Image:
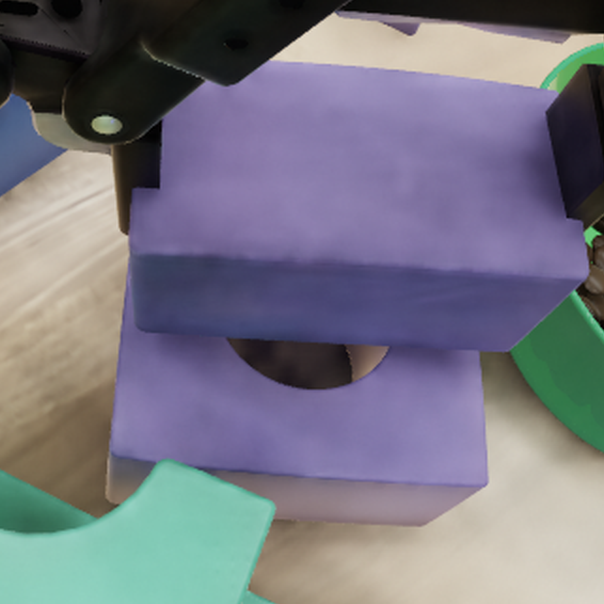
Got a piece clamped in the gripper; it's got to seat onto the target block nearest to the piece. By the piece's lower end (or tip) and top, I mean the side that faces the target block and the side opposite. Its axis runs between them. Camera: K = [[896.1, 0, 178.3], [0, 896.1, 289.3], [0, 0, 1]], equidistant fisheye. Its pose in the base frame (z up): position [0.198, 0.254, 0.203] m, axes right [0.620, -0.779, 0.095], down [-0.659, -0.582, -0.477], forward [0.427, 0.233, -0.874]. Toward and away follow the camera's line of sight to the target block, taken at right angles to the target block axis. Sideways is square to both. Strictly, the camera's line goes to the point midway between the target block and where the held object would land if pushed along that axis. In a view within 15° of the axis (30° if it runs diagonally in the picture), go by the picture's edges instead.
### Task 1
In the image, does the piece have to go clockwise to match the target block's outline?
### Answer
Yes.

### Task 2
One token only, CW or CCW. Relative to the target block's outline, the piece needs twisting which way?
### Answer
CW

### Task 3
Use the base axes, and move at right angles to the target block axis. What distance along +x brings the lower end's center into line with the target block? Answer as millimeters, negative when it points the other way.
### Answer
-6

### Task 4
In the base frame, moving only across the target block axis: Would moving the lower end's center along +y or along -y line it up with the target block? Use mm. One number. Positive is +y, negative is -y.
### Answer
-1

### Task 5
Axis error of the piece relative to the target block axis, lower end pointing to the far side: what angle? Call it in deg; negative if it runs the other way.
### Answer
6

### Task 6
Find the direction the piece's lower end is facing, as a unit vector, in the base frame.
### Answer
[0.11, 0.02, -0.99]

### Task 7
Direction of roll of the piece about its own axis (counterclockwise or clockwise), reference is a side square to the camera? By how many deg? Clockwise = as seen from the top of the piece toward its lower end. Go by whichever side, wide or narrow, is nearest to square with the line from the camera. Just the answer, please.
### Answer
23° counterclockwise

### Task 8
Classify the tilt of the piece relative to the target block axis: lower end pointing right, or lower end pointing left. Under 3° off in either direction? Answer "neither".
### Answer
neither

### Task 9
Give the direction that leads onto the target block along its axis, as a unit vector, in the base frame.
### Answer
[0.00, 0.00, -1.00]

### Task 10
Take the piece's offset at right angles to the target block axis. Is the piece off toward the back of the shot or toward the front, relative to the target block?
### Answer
Toward the back

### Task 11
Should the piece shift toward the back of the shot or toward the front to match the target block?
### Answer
Toward the front

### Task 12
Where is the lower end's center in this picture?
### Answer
[329, 254]

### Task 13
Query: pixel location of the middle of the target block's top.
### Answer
[308, 301]

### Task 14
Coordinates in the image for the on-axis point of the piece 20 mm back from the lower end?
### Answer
[350, 208]

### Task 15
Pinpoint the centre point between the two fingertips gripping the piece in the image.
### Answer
[336, 216]

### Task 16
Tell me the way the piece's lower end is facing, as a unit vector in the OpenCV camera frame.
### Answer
[-0.04, 0.39, 0.92]

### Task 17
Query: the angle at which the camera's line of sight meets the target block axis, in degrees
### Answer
31

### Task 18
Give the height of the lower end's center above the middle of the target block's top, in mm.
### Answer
10

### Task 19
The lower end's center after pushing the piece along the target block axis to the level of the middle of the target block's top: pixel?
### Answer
[318, 278]

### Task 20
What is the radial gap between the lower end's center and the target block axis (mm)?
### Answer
6
